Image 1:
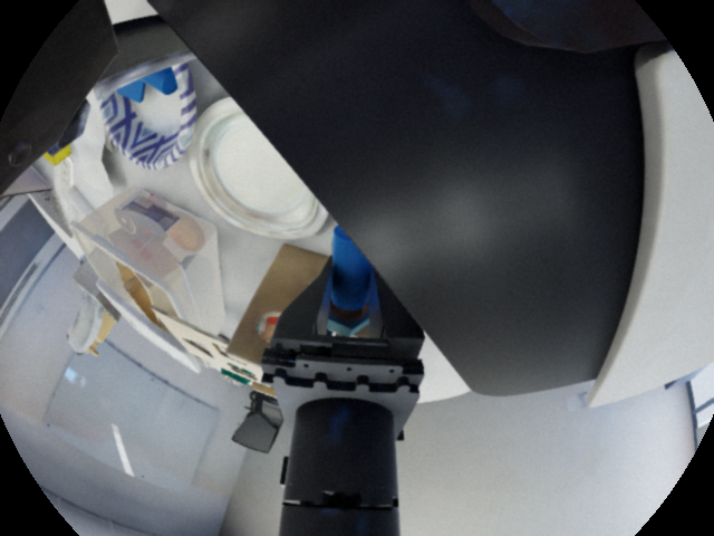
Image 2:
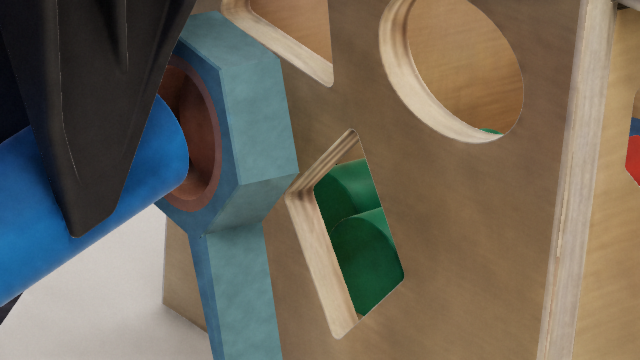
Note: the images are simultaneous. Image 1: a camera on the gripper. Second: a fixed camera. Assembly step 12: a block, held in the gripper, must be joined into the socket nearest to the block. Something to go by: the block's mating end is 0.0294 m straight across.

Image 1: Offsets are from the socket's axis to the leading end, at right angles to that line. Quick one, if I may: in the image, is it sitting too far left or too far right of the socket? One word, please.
right

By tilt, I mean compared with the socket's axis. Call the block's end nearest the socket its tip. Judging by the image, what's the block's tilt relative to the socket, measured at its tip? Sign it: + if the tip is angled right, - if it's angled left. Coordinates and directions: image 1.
13°

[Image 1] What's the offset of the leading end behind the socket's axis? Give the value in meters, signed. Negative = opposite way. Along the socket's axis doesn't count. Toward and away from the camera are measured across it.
-0.0018

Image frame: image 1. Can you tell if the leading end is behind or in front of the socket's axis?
in front

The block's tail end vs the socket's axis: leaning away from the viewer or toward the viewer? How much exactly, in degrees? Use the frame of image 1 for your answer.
away, 14 degrees
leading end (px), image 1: (349, 298)
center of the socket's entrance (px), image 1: (347, 301)
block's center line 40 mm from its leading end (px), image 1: (353, 255)
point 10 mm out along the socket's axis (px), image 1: (349, 295)
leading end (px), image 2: (143, 130)
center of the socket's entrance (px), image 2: (177, 132)
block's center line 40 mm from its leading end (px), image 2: (12, 216)
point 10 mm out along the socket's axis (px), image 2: (140, 140)
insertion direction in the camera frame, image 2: [0.81, -0.18, 0.56]
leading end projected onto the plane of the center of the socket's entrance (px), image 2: (176, 124)
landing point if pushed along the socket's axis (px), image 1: (347, 303)

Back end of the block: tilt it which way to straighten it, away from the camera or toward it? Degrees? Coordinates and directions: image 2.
Away from the camera, 4°

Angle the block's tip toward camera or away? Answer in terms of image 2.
toward
